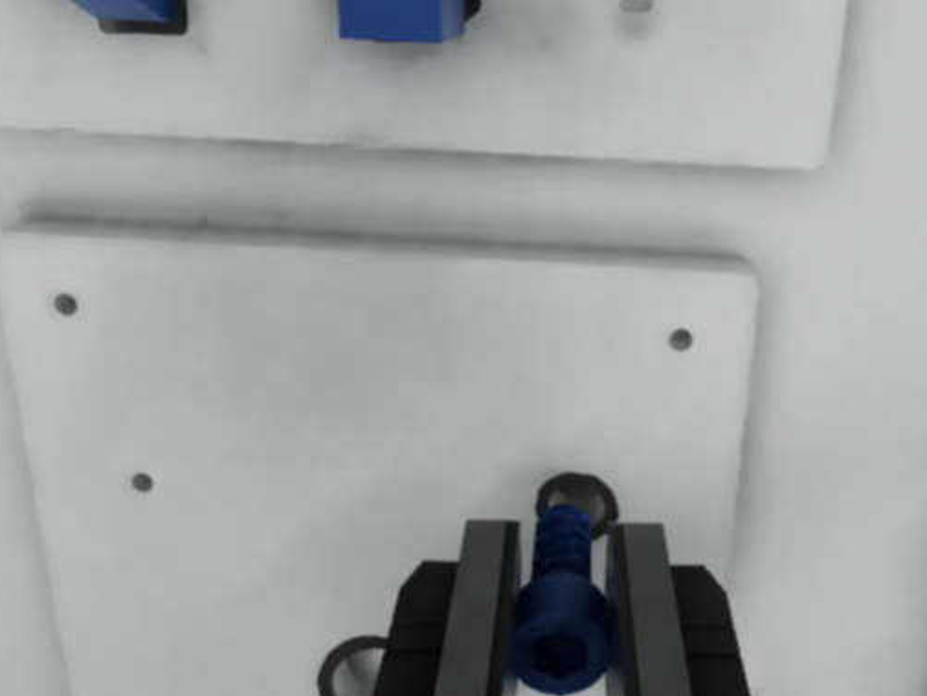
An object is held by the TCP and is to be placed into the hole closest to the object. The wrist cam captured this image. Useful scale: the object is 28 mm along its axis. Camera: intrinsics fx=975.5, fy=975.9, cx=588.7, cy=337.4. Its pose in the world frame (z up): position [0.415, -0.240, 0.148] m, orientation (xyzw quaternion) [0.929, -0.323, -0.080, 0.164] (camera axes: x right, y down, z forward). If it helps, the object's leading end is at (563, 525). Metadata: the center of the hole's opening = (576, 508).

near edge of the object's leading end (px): (566, 501)
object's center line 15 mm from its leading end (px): (562, 588)
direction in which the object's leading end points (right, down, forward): [-0.02, -0.38, 0.93]
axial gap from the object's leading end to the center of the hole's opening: 8 mm
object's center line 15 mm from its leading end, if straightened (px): (555, 586)
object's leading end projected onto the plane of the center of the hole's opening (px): (566, 499)
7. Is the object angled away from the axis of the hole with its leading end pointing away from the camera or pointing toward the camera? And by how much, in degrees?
1° toward
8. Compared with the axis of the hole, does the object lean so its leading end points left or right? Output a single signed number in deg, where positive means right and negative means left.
-4
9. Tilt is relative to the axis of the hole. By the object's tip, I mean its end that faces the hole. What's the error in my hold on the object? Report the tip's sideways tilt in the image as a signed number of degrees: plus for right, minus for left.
-4°
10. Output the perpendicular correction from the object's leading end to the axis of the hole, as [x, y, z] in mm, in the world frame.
[0.1, -2.2, 0.0]
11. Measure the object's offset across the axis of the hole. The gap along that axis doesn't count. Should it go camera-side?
No.
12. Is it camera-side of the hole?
Yes.
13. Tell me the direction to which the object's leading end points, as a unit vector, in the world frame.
[-0.03, 0.05, -1.00]
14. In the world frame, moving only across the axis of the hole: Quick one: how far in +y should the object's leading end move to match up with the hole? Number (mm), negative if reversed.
-2
